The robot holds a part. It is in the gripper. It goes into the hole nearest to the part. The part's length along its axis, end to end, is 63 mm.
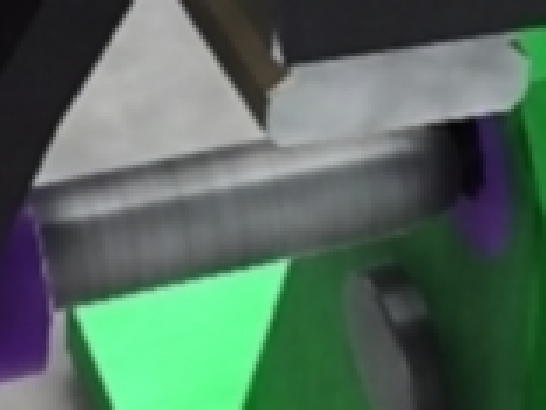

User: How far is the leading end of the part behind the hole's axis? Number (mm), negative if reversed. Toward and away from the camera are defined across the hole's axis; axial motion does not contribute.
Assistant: 1.9
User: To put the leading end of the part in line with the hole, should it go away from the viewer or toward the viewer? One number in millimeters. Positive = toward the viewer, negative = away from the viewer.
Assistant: 1.9
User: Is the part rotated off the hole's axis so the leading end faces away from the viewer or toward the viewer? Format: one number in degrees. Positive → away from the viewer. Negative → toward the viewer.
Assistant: 4
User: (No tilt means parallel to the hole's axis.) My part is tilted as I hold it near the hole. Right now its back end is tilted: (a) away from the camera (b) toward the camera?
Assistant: b
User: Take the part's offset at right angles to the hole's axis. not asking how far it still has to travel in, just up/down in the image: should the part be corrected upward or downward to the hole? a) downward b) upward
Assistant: b
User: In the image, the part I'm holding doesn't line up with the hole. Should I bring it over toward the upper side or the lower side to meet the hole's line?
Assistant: upper
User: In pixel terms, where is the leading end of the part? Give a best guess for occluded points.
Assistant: [446, 161]
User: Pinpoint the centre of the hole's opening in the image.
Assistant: [456, 124]
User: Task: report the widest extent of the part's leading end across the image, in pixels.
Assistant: 101 px
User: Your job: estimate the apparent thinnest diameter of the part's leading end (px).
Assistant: 34 px
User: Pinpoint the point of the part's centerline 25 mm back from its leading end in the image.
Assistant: [79, 241]
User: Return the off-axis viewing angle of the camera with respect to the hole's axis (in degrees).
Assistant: 74°
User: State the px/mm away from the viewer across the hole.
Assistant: 4.3
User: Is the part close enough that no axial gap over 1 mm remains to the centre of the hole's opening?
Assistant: Yes
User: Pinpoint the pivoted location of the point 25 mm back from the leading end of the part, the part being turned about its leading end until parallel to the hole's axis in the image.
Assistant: [82, 274]
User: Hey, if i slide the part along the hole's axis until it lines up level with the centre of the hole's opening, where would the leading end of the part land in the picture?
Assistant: [458, 158]
